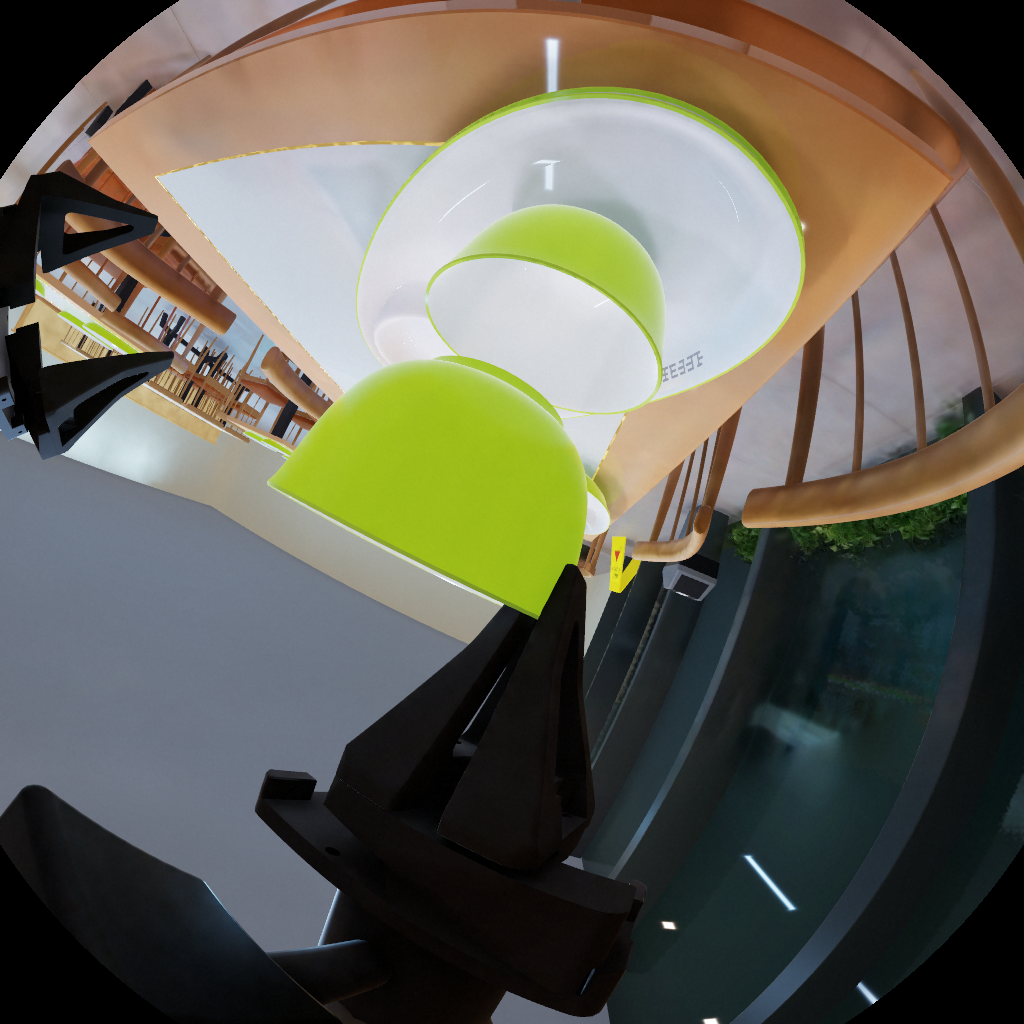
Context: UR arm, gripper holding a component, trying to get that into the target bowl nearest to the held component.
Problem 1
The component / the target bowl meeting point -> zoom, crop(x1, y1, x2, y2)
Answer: crop(330, 120, 950, 740)
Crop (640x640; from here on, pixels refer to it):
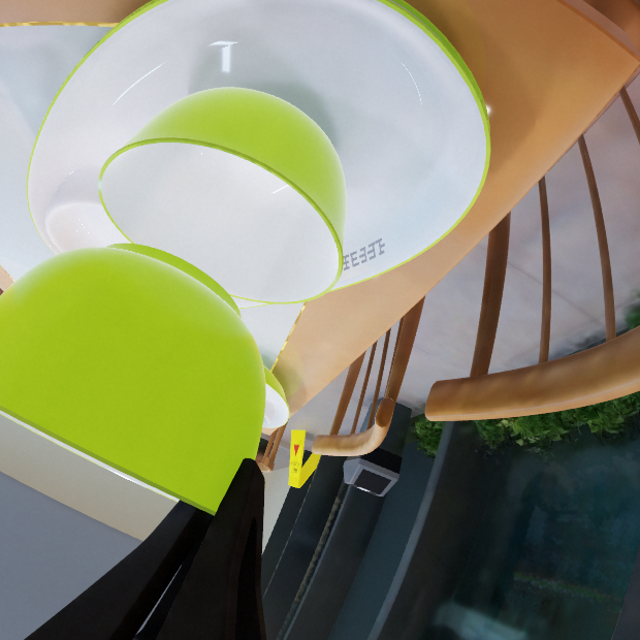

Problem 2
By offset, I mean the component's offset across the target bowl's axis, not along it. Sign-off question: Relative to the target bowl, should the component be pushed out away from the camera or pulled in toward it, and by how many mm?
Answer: Out away from the camera, 14 mm

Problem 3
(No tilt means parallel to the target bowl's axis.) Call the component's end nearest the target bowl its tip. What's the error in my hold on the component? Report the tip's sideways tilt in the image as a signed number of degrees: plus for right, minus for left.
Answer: 3°

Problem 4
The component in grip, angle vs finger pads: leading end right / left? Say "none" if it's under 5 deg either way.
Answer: Right

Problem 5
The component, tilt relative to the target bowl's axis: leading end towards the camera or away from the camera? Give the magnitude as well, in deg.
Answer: Away, 4 deg

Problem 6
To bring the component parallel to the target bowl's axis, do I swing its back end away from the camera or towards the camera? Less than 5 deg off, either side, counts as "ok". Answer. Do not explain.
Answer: ok

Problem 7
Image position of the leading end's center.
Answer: (166, 295)

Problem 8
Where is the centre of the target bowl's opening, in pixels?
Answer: (214, 235)

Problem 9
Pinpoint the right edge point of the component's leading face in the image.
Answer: (238, 332)

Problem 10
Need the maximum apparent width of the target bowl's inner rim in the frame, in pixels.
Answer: 252 px

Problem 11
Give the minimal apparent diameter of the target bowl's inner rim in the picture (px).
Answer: 130 px

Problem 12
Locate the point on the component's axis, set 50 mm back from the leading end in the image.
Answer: (104, 414)

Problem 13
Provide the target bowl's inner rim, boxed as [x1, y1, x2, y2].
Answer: [102, 143, 337, 301]

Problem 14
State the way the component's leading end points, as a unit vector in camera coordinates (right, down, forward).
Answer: [0.41, -0.88, 0.22]

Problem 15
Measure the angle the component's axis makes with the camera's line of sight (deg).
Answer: 66 deg

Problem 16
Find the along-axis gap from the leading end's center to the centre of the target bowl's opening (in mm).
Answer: 41 mm

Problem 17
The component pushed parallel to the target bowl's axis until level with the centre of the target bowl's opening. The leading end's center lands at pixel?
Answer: (207, 213)
